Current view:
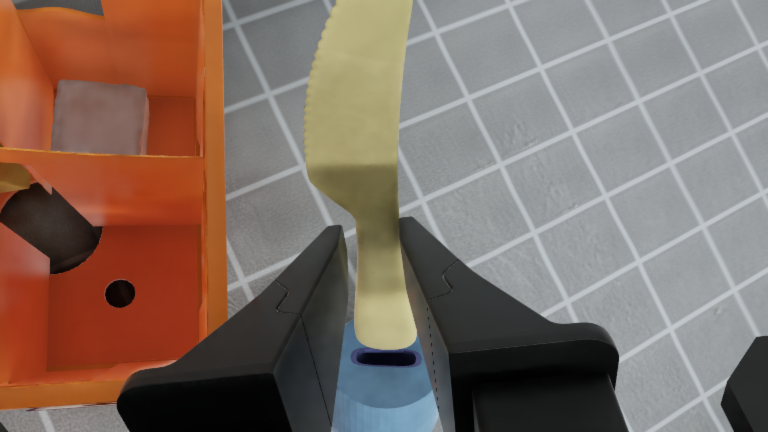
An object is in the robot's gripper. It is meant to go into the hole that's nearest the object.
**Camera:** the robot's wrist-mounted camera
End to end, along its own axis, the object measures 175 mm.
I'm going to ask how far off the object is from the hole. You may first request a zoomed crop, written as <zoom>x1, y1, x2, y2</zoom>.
<zoom>220, 102, 550, 432</zoom>
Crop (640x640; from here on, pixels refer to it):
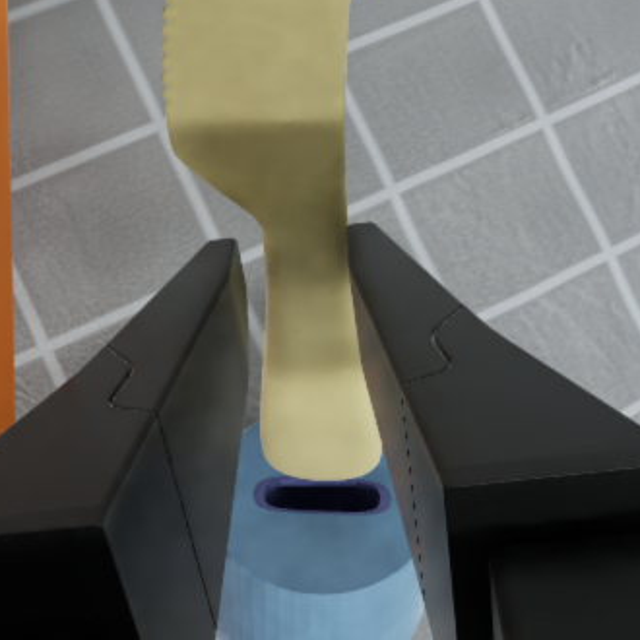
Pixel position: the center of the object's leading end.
[324, 473]
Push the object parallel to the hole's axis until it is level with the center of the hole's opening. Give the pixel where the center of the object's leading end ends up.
[323, 514]
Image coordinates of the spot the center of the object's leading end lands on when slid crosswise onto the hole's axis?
[323, 453]
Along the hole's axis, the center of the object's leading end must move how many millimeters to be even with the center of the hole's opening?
14 mm
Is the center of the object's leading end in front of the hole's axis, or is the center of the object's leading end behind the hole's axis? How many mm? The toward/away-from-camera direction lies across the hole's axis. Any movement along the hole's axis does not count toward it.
in front, 5 mm
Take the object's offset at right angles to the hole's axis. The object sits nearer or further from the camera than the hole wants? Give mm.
Nearer, 5 mm.
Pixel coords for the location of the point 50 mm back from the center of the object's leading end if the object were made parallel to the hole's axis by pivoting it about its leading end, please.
[330, 296]
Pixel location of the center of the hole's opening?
[322, 494]
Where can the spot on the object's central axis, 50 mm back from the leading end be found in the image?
[312, 359]
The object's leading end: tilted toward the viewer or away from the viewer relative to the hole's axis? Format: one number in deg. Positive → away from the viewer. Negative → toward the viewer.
+14.6
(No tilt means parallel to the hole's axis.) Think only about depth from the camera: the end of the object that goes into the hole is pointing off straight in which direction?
Away from the camera
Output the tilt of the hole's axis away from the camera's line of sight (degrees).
35.0°
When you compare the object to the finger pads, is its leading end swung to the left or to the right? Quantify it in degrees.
left, 3.0°
